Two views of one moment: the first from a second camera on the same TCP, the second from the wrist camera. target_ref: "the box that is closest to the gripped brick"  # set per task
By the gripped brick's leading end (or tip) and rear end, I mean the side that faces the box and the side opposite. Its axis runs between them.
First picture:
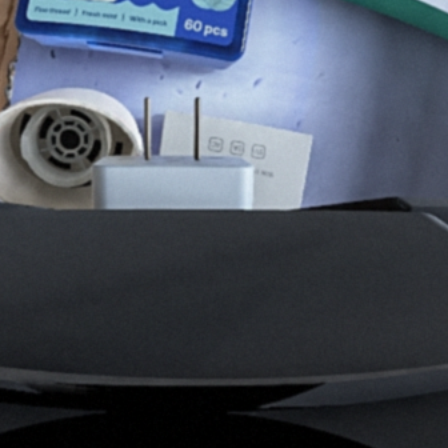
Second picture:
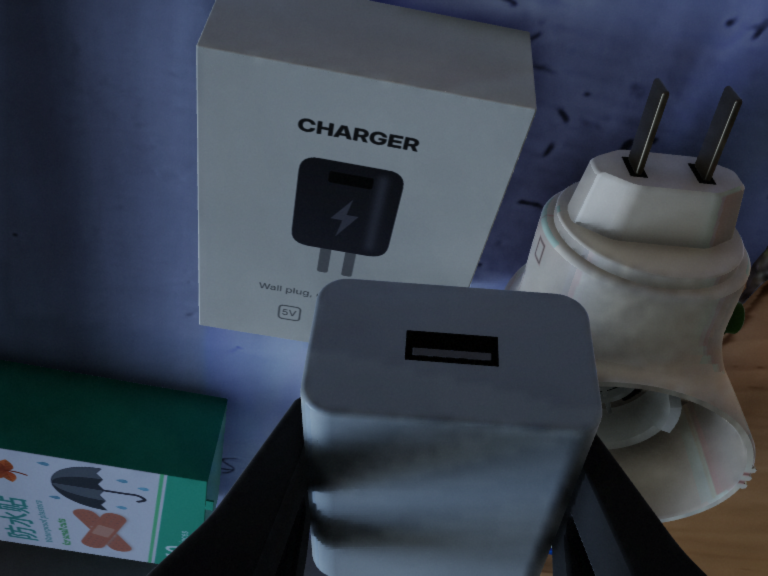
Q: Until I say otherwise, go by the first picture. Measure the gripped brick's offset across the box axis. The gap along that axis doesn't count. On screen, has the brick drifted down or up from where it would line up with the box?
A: Up

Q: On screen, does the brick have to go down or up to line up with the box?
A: Down

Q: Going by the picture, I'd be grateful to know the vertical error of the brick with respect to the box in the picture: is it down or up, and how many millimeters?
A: Up, 1.1 mm

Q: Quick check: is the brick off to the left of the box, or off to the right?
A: It's off to the left.

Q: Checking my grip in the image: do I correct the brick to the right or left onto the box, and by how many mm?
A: Right, 20.2 mm

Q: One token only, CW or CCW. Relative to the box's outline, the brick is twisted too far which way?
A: CCW

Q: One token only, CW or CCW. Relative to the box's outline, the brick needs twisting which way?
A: CW

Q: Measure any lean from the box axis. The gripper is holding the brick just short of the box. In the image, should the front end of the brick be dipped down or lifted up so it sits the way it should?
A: down

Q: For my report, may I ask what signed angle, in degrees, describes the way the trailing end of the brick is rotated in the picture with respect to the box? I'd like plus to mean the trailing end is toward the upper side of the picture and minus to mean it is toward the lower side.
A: -3°

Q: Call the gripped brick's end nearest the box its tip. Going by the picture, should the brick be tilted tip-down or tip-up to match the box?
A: tip-down
